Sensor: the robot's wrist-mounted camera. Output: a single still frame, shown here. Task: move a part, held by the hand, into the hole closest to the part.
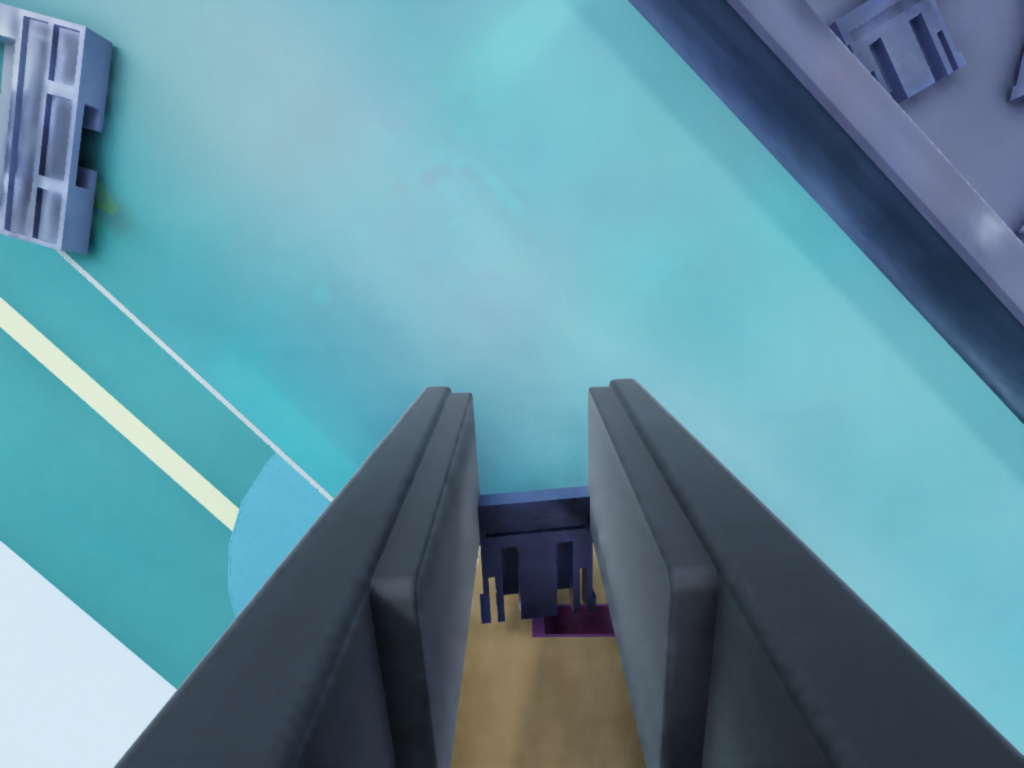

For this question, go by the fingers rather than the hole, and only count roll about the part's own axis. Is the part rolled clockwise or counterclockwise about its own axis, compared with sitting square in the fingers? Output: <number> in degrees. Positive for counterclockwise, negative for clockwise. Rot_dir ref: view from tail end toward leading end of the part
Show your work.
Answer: Across its leading end, its midline runs from [481, 616] to [593, 604]
Square in the fingers, that would run from [481, 611] to [594, 608]
So it's rolled about 7° counterclockwise
Final answer: 7
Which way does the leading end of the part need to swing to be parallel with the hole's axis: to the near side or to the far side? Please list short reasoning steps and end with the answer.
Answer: If it were straight, the part would be seen about 56° from end-on
It's seen about 49° from end-on
Its tail end leans 56 - 49 = 7° to the near side, so its leading end points to the far side
Final answer: near side
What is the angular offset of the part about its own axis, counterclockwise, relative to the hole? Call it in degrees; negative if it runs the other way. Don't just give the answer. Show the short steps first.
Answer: Across its leading end, its midline runs from [481, 616] to [593, 604]
Matched to the hole, that would run from [481, 610] to [594, 609]
So it's rolled about 8° counterclockwise
Final answer: 8
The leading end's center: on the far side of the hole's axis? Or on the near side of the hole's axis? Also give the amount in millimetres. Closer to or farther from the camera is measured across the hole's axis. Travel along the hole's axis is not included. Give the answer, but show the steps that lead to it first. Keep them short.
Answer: Leading end at [537, 609], hole at [610, 619]
Gap along the axis ≈ 4.1 mm
Pushed straight in, it lands at [538, 633]
Its miss has a component of 17.0 px to the near side
Scale that way ≈ 3.88 px/mm
Offset = 17.0 / 3.88 = 4.4 mm
Final answer: near side, 4.4 mm
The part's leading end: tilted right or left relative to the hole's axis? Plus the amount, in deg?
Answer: 0 degrees
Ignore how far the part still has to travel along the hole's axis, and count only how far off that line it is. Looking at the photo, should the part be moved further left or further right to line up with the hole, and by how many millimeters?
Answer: Further right, 12.0 mm
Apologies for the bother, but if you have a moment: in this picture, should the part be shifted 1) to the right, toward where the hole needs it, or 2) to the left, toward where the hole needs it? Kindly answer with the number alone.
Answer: 1
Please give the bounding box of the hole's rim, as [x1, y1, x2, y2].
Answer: [543, 605, 684, 634]
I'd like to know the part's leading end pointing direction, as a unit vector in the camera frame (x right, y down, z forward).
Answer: [0.04, 0.96, 0.27]
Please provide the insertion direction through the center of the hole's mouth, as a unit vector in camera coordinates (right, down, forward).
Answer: [0.03, 0.99, 0.15]
